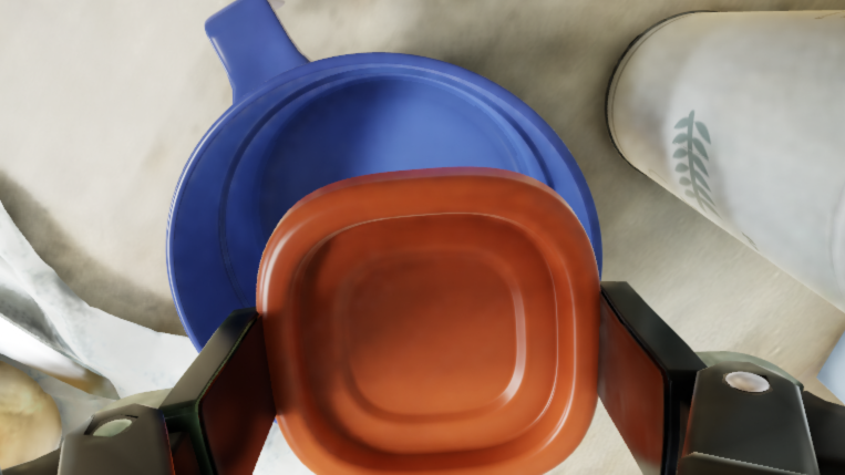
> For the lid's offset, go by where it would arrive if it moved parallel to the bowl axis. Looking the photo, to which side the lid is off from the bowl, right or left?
Right
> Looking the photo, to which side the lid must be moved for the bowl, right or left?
Left
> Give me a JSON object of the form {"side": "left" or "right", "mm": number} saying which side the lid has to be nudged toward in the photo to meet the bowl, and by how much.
{"side": "left", "mm": 11.1}
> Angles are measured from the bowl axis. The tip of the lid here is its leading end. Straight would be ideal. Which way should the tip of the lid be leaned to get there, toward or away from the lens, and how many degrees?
Toward the lens, 7°
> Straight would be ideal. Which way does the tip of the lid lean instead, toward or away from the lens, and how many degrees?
Away from the lens, 7°
